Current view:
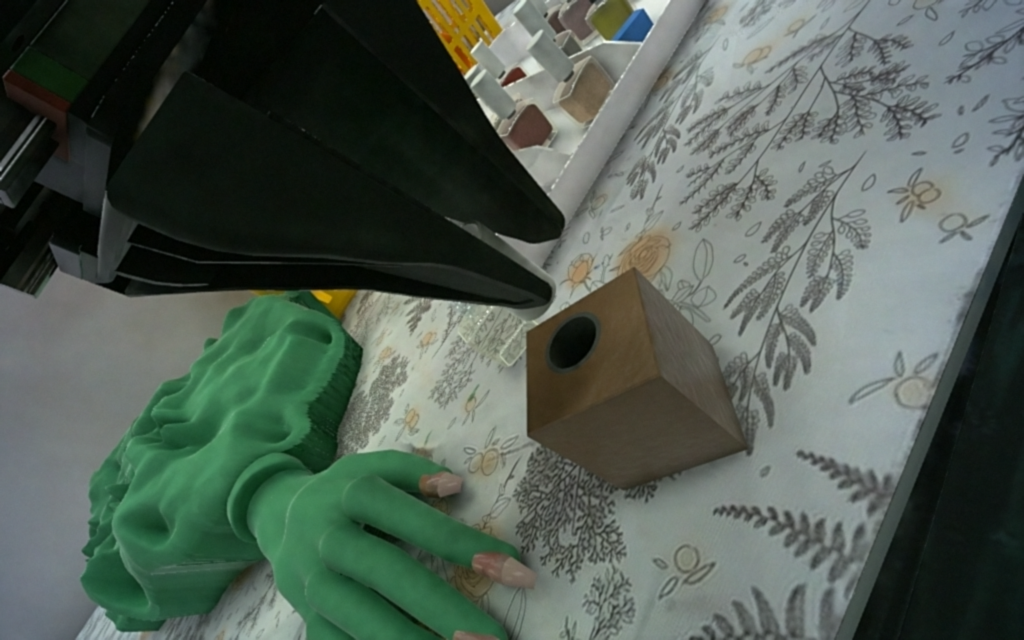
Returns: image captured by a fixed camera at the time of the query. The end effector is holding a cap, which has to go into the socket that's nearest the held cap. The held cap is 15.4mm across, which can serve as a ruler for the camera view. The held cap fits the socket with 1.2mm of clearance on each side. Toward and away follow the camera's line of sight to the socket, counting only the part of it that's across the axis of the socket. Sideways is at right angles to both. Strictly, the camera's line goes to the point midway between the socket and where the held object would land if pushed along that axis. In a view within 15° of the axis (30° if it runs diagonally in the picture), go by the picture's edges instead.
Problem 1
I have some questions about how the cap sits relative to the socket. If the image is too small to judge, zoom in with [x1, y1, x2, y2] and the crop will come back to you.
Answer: [490, 220, 640, 370]
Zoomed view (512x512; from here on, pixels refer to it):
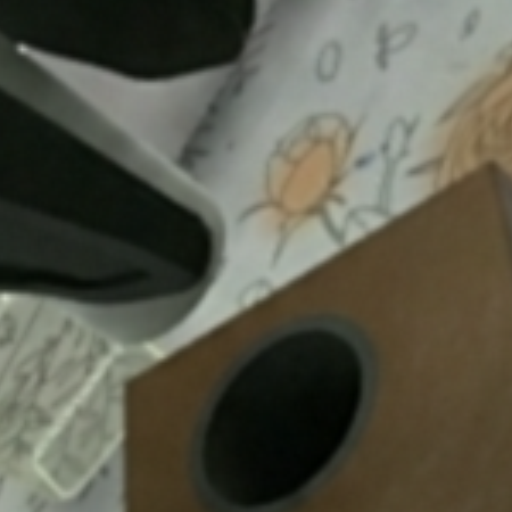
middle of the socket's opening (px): (279, 416)
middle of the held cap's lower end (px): (160, 268)
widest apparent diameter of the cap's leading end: 179 px
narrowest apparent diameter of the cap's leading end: 111 px
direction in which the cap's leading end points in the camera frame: [0.68, 0.42, 0.61]

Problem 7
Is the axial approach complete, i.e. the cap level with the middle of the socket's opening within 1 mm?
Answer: no
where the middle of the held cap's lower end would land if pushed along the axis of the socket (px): (275, 359)

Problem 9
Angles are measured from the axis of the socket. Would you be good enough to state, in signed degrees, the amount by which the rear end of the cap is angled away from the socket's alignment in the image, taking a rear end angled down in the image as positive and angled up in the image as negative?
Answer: +3°

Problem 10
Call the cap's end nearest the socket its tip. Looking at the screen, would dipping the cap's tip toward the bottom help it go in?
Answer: Yes

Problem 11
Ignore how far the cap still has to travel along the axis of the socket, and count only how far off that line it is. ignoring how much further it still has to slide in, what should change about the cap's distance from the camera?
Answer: make it closer

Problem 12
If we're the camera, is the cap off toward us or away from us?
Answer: away from us

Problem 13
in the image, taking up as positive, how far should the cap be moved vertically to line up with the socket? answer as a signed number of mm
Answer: -3.8 mm

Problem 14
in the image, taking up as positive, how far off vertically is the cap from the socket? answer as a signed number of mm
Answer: +3.8 mm

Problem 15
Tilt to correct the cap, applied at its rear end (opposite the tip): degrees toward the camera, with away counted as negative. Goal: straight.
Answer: -6°

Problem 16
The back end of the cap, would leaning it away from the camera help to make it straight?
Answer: Yes
